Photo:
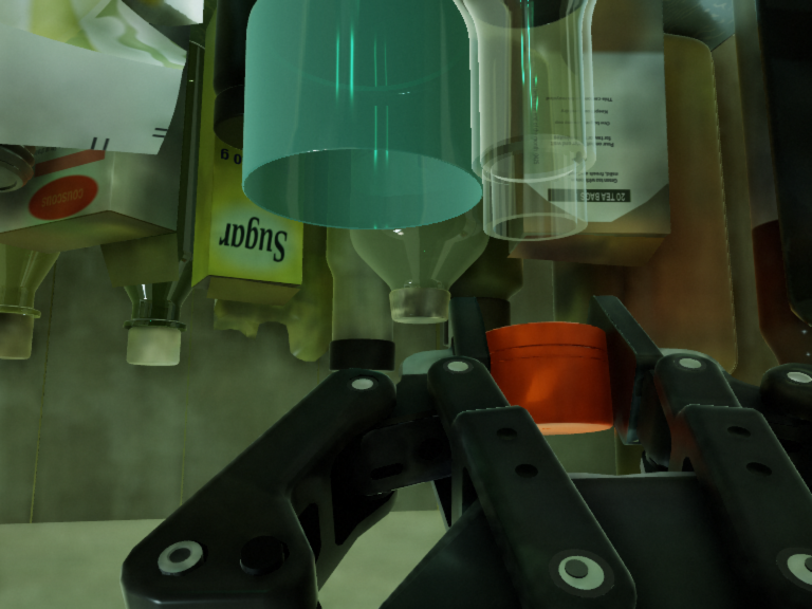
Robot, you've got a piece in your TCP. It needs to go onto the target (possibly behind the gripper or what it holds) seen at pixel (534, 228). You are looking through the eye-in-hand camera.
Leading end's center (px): (539, 337)
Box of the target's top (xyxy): [483, 212, 586, 241]
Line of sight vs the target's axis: 74.2 degrees
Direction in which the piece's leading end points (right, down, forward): [-0.01, -0.96, 0.28]
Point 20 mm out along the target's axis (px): (536, 305)
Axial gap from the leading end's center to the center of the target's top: 28 mm
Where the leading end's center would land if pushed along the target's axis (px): (535, 227)
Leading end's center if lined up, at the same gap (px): (537, 337)
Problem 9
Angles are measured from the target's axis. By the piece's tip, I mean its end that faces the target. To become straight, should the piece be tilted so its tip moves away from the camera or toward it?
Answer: It should be tilted so its tip moves toward the camera.
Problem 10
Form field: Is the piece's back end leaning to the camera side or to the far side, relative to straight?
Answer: The back end leans 7.0° to the camera side.
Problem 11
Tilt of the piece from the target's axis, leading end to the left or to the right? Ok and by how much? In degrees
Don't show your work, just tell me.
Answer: Left, 2.2 degrees
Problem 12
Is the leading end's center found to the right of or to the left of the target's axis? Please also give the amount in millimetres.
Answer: 0 mm
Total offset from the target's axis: 0 mm
